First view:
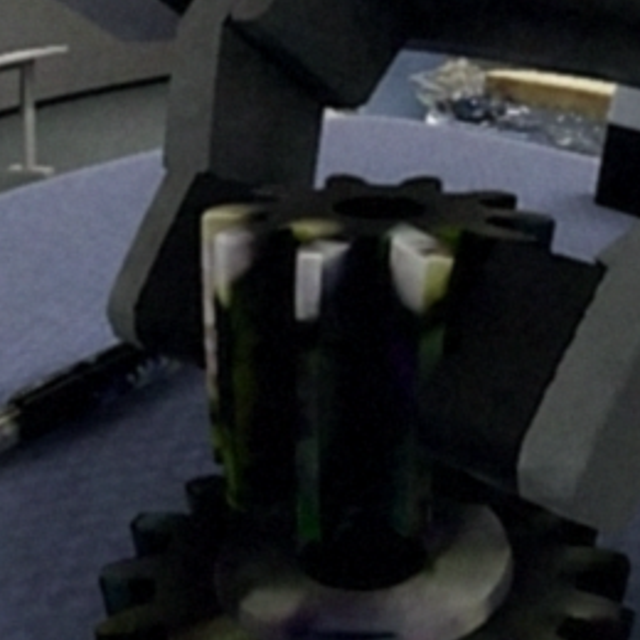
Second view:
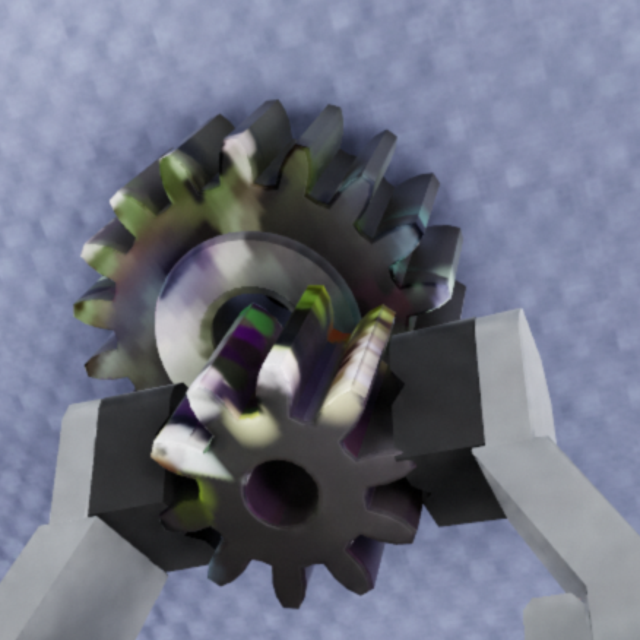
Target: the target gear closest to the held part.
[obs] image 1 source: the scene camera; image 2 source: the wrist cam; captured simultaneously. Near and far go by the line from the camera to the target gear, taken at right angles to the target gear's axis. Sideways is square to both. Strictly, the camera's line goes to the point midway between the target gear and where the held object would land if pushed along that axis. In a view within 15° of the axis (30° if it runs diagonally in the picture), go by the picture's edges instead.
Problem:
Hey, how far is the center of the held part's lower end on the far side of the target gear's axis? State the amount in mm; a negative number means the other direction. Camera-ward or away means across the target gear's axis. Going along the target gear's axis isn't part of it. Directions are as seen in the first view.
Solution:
11.1

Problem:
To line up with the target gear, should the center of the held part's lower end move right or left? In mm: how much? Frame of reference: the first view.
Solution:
left, 0.1 mm

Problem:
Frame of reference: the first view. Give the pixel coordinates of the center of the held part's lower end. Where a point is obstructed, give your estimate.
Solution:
[365, 455]

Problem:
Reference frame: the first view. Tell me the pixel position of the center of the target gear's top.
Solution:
[363, 541]

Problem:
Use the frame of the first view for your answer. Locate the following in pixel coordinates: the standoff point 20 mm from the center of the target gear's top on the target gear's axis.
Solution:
[369, 332]

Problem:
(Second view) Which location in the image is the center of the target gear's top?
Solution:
[254, 339]

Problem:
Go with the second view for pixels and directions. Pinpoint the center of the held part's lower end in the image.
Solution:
[323, 396]

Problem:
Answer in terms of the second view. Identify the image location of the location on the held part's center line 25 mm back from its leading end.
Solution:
[281, 494]

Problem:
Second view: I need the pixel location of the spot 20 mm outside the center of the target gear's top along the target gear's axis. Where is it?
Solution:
[214, 407]

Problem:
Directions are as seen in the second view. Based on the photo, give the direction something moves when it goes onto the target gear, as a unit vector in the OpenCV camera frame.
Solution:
[0.20, -0.43, 0.88]

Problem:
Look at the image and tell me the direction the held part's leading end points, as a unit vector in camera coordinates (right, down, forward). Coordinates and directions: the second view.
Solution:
[0.21, -0.42, 0.88]

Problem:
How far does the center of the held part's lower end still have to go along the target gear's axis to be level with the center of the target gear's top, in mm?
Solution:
2.5 mm

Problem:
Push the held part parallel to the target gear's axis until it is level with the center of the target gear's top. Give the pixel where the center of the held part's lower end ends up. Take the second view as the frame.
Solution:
[326, 388]

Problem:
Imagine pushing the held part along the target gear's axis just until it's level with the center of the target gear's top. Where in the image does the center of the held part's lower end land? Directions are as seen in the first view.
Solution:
[365, 477]
